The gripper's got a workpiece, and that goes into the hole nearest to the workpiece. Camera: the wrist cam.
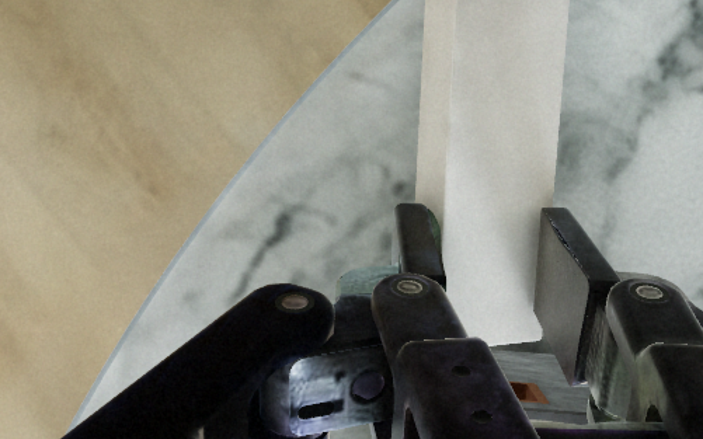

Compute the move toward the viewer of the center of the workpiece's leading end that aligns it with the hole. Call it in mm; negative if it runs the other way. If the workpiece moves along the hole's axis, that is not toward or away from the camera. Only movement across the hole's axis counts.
-7.0
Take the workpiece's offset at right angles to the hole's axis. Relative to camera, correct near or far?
Far
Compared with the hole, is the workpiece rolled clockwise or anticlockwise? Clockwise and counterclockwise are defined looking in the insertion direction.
anticlockwise
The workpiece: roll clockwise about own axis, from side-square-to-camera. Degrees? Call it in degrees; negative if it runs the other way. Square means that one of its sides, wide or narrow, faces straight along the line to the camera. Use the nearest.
-32
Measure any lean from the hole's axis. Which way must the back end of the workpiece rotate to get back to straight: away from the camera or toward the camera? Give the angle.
Away from the camera, 6°
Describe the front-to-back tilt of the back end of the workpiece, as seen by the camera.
Leaning toward the camera
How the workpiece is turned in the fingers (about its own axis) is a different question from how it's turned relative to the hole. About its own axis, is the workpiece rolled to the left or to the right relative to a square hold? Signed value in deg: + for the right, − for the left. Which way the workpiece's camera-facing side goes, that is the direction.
21
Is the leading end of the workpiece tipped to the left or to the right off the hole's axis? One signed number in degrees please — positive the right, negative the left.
1
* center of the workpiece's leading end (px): [474, 337]
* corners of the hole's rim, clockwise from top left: [412, 374], [526, 383], [538, 401], [415, 391]
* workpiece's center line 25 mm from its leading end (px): [481, 225]
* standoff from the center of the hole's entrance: 13.1 mm
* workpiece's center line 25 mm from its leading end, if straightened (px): [484, 224]
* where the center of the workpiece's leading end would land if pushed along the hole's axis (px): [469, 395]
